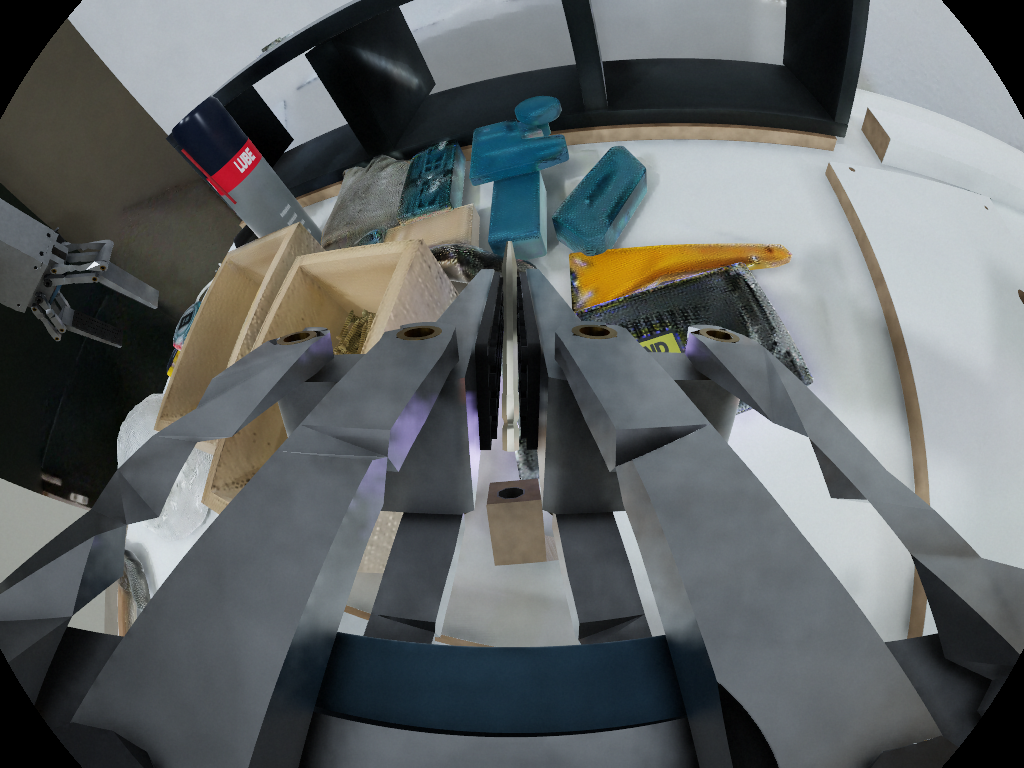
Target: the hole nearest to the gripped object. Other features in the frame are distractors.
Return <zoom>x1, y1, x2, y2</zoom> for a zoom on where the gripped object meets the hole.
<zoom>460, 330, 650, 520</zoom>
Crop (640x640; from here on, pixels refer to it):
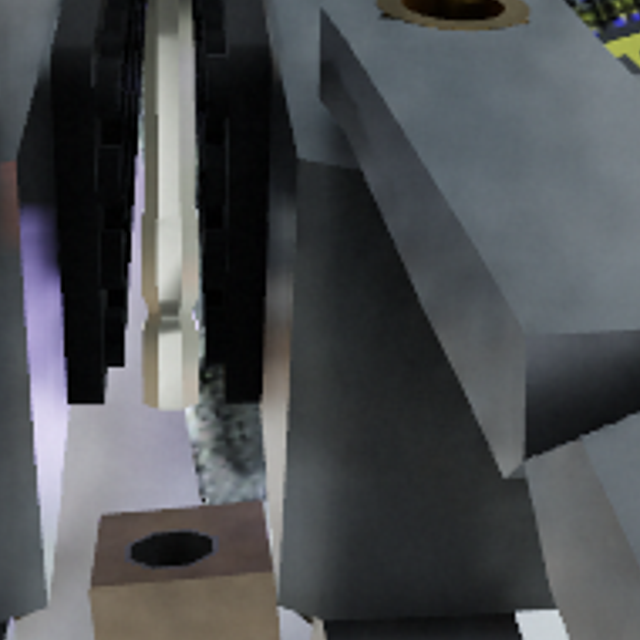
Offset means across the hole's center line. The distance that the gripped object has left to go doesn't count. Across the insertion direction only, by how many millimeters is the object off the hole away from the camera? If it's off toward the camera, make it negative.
-2 mm
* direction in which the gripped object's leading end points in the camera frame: [0.01, 0.99, 0.17]
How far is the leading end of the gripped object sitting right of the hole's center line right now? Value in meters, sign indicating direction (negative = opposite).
0.002
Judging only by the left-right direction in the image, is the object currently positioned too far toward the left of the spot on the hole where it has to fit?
No
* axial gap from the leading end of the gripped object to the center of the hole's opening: 0.018 m
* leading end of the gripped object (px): (171, 400)
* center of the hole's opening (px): (171, 548)
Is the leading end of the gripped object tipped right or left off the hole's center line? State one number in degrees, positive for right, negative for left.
-5.2
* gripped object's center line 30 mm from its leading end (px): (168, 121)
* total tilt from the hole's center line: 5.4 degrees
